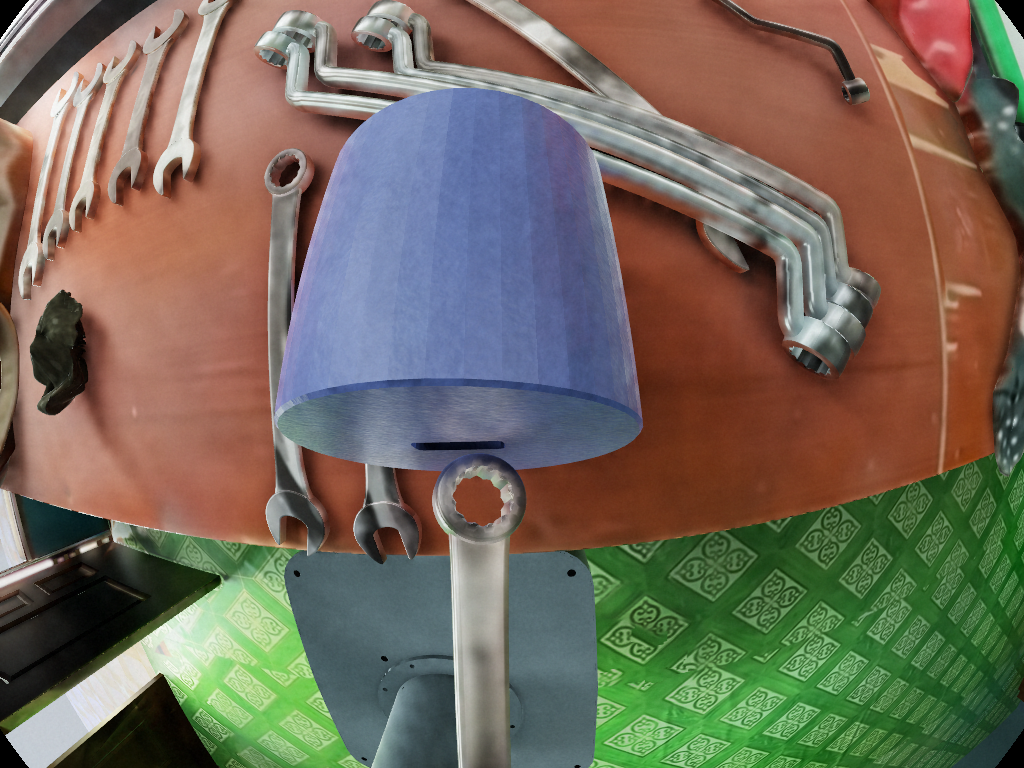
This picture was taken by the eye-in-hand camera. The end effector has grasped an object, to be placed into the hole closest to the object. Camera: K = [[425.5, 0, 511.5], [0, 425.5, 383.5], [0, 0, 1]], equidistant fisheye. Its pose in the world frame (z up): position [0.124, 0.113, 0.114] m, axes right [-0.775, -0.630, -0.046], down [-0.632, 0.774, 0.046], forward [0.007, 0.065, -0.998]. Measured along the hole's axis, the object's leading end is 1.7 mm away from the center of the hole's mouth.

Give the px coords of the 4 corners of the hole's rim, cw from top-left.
(407, 442), (503, 440), (506, 448), (418, 450)
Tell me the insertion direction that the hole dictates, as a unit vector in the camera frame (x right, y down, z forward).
[-0.02, -0.94, 0.34]
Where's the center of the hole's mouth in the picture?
(458, 446)
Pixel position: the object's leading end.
(479, 455)
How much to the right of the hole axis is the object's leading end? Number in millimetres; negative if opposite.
3.5
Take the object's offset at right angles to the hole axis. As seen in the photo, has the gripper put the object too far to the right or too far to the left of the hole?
It has put it too far to the right.
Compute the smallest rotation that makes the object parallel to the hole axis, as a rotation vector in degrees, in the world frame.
[-6, -5, -1]
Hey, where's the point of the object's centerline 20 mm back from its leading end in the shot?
(480, 577)
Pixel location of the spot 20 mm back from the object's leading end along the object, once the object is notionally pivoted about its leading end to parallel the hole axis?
(480, 576)
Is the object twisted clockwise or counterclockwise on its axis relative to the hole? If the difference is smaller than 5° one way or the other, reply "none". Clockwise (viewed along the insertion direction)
clockwise
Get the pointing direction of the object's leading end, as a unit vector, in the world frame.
[0.59, -0.64, -0.50]
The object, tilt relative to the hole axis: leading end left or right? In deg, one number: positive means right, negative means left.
0
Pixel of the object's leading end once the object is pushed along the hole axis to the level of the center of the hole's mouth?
(479, 445)
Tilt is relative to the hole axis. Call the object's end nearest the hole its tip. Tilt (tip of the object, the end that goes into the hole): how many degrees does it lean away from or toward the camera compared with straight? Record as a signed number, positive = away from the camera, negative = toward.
7°
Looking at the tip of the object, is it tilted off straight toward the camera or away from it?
Away
